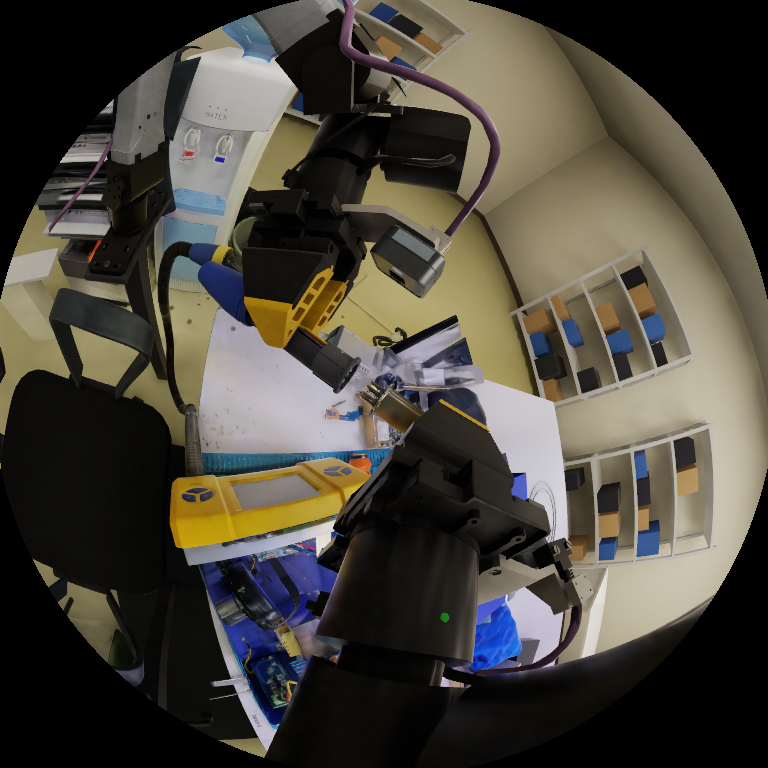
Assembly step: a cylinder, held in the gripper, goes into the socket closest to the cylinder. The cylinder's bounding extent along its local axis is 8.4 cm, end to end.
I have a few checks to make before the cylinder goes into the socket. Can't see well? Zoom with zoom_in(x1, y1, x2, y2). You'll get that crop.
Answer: zoom_in(310, 320, 430, 440)
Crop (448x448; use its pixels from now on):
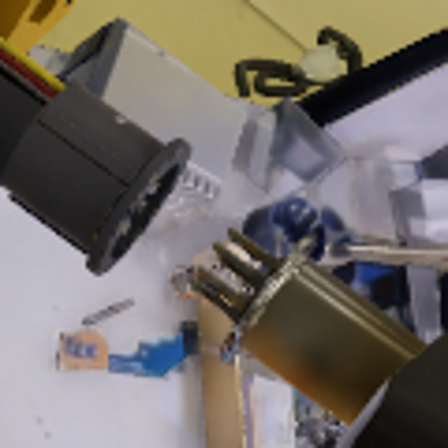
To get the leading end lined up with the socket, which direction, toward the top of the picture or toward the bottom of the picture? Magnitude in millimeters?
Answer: Down, 0.5 mm
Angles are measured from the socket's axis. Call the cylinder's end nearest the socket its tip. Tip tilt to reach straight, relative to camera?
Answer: 6.0° toward the camera.
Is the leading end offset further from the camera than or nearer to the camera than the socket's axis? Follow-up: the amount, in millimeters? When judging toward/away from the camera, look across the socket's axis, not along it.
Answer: Unclear from this view: probably between 12.0 mm nearer and 8.0 mm further. A closer look or another angle would help.
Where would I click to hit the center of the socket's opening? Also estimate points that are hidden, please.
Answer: (145, 211)
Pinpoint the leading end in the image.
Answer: (211, 255)
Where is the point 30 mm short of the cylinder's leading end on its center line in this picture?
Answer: (342, 352)
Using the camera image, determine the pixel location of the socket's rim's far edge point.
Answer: (151, 215)
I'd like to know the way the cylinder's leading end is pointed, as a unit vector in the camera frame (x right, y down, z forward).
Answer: [-0.80, -0.58, 0.13]
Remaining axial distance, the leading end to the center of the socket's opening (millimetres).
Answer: 14.7 mm
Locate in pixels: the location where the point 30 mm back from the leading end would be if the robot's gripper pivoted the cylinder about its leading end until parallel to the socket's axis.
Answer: (343, 350)
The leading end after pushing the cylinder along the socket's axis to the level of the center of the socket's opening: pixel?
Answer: (148, 209)
